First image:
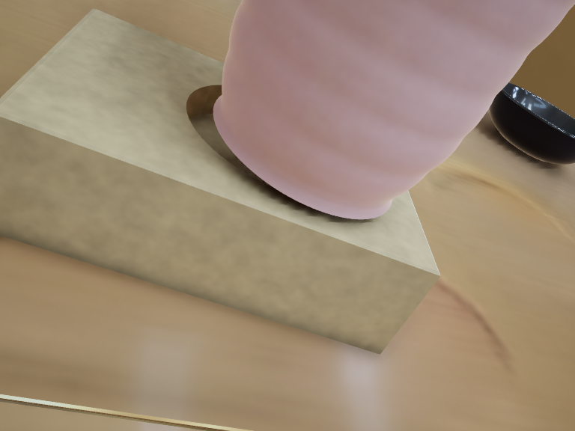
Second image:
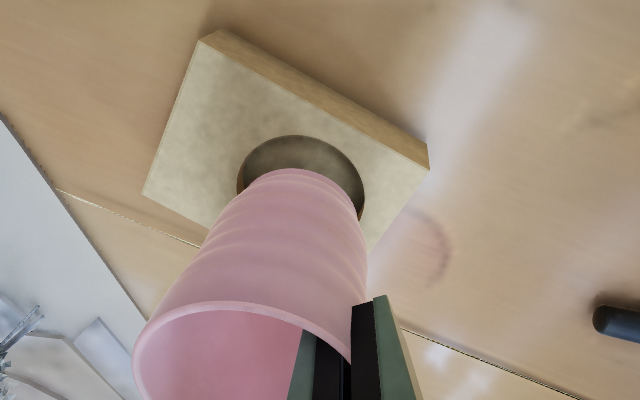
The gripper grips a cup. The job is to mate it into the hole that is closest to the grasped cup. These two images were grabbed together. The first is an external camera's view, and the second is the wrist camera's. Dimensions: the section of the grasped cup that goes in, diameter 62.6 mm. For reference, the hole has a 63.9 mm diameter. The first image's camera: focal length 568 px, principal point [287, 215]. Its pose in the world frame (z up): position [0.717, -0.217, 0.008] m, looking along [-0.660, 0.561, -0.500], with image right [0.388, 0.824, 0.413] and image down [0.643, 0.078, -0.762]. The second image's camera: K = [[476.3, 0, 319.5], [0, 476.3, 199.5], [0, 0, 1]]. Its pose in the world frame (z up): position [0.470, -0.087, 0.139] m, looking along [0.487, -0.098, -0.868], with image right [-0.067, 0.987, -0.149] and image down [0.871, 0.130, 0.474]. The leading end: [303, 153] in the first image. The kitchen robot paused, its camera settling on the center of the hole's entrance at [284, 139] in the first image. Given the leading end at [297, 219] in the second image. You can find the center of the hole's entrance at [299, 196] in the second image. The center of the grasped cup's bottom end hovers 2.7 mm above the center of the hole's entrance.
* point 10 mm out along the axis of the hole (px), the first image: [297, 112]
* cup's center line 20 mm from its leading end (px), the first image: [337, 98]
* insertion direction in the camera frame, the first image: [-0.41, 0.76, 0.50]
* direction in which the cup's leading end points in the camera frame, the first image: [-0.46, 0.72, 0.52]
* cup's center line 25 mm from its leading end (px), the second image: [288, 250]
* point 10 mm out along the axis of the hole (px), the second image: [295, 206]
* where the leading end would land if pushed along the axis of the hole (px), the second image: [299, 216]
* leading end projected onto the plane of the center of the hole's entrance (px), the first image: [300, 161]
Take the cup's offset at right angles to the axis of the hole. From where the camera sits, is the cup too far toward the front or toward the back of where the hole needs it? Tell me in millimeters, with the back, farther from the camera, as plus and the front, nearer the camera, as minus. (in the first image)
-9.1 mm
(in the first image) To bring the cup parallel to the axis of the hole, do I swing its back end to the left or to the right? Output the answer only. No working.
left
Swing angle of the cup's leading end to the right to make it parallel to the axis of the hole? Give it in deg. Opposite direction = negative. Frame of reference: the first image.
+3
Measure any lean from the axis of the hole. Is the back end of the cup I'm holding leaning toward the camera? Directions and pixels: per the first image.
Yes.
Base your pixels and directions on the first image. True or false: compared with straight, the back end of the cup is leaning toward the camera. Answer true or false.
true
